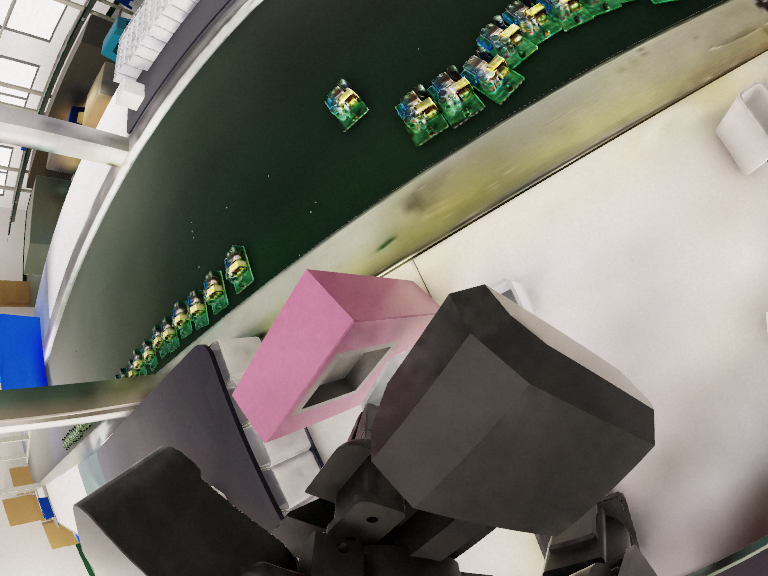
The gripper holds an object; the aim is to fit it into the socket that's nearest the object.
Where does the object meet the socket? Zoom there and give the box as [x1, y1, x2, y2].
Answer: [280, 280, 520, 520]
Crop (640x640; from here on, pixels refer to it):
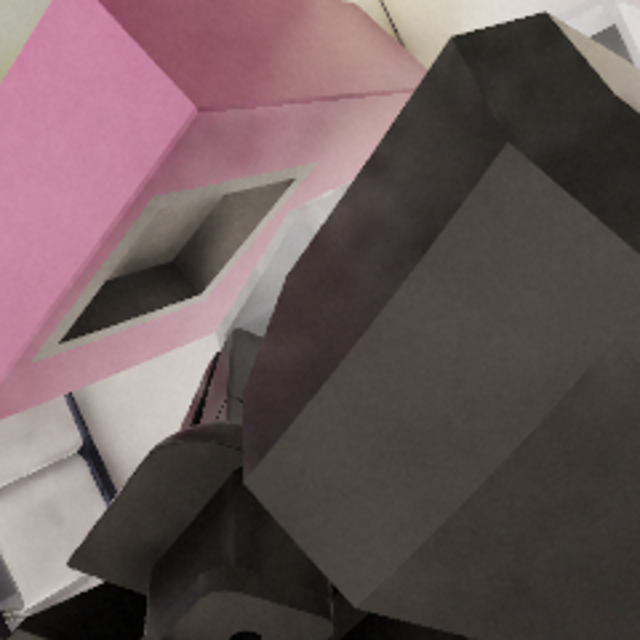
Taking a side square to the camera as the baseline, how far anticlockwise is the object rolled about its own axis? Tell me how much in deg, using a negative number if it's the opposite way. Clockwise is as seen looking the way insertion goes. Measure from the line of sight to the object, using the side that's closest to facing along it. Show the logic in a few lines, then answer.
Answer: Across its leading end, its midline runs from (284, 294) to (363, 170)
Square to the camera, that would run from (262, 300) to (380, 170)
So it's rolled about 35° anticlockwise
=> 35
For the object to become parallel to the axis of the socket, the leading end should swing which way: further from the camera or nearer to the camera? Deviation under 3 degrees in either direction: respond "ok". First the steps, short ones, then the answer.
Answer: If it were straight, the object would be seen about 78° from end-on
It's seen about 76° from end-on
Its tail end leans 78 - 76 = 2° nearer to the camera, so its leading end points further from the camera
=> ok
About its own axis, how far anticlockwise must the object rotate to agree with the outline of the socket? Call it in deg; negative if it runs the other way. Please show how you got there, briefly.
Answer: Across its leading end, its midline runs from (284, 294) to (363, 170)
Matched to the socket, that would run from (276, 298) to (370, 167)
So it's rolled about 10° anticlockwise
=> -10
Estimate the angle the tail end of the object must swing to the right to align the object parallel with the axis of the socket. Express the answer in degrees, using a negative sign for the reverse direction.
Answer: -4
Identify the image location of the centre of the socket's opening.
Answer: (183, 258)
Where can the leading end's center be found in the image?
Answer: (322, 235)
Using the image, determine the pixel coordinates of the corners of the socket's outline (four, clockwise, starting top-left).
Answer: (159, 208), (296, 177), (201, 294), (57, 345)
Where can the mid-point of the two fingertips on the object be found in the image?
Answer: (249, 356)
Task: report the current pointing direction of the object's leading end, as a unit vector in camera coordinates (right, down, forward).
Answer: [-0.71, -0.58, 0.41]
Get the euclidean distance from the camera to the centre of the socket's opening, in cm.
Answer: 19.3 cm
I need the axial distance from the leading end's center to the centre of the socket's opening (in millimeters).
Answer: 14.8 mm
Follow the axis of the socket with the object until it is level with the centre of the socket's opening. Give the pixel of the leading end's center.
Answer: (272, 183)
